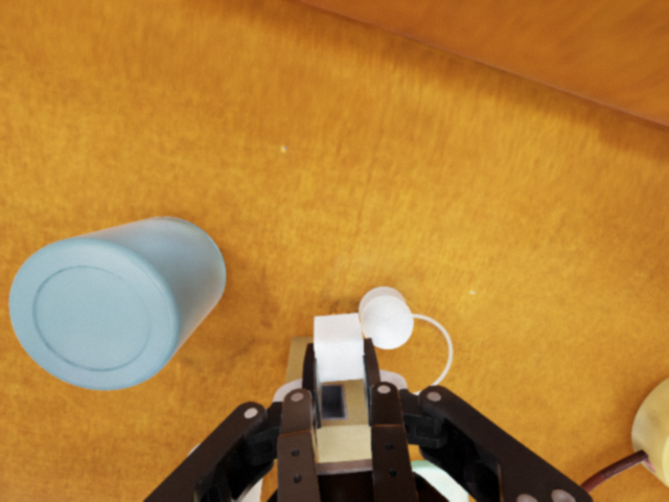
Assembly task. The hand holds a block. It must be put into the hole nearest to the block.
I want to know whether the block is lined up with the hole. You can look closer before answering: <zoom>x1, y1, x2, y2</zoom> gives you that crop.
<zoom>220, 290, 400, 470</zoom>
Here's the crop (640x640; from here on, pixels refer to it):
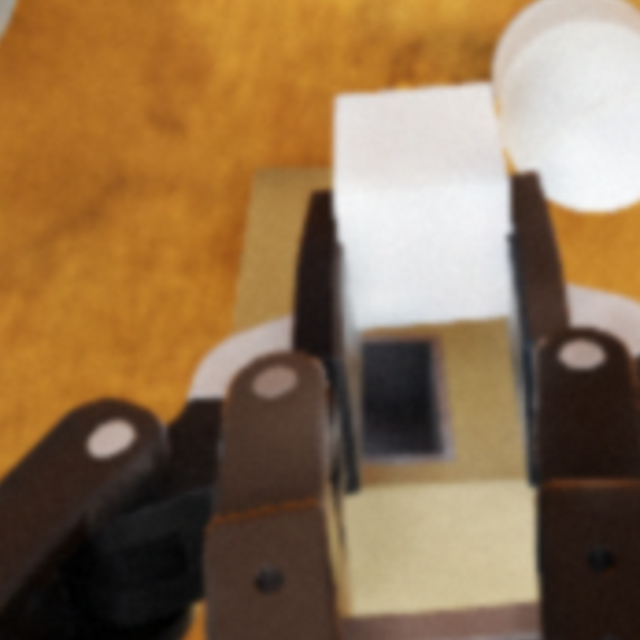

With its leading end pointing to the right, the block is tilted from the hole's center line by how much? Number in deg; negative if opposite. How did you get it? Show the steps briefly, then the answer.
Leading end at (427, 264)
20 mm back along its center line: (418, 159)
If it were straight, that would be at (428, 147)
The difference has a component of 10.0 px to the left
At about 6.68 px/mm, that's 10.0 / 6.68 = 1.5 mm
Its rear end leans asin(1.5 / 20) = 4° that way, so its leading end points to the right
So: 4

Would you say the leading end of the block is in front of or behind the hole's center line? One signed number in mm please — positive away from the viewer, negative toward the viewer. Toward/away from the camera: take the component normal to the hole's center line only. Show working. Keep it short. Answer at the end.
Leading end at (427, 264), hole at (356, 395)
Gap along the axis ≈ 23.8 mm
Pushed straight in, it lands at (425, 394)
Its miss has a component of 0.7 px away from the viewer
Scale that way ≈ 4.39 px/mm
Offset = 0.7 / 4.39 = 0.2 mm
So: 0.2

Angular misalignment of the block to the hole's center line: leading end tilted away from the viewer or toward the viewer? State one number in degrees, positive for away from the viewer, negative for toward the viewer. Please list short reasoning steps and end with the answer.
If it were straight, the block would be seen about 56° from end-on
It's seen about 47° from end-on
Its rear end leans 56 - 47 = 9° toward the viewer, so its leading end points away from the viewer
So: 9
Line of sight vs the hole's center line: 50°
